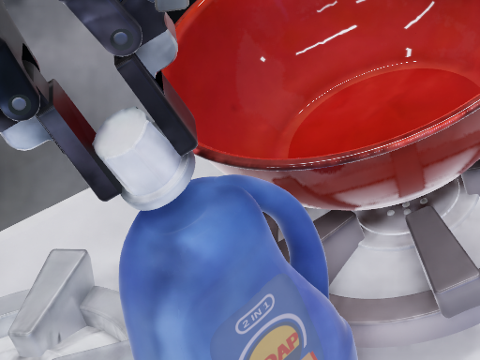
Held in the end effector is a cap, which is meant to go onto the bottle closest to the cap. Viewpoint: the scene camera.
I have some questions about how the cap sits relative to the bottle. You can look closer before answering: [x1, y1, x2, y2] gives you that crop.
[40, 80, 250, 290]
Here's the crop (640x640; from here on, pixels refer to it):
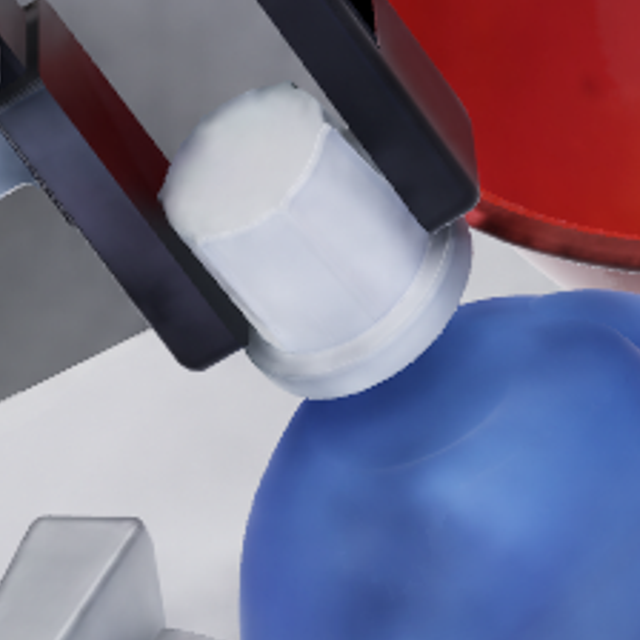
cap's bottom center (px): [365, 295]
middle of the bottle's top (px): [412, 389]
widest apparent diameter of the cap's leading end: 256 px
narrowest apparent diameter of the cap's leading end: 164 px
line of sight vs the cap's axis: 50°
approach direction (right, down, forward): [0.32, 0.76, 0.57]
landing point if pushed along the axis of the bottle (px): [403, 379]
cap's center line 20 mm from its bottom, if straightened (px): [297, 144]
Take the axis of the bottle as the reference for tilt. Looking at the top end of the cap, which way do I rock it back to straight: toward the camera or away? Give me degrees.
Away from the camera, 7°
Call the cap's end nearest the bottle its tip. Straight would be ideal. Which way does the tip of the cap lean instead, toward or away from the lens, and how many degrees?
Away from the lens, 7°
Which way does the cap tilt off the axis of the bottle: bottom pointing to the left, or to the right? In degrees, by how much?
right, 14°
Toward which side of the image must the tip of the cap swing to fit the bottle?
Left
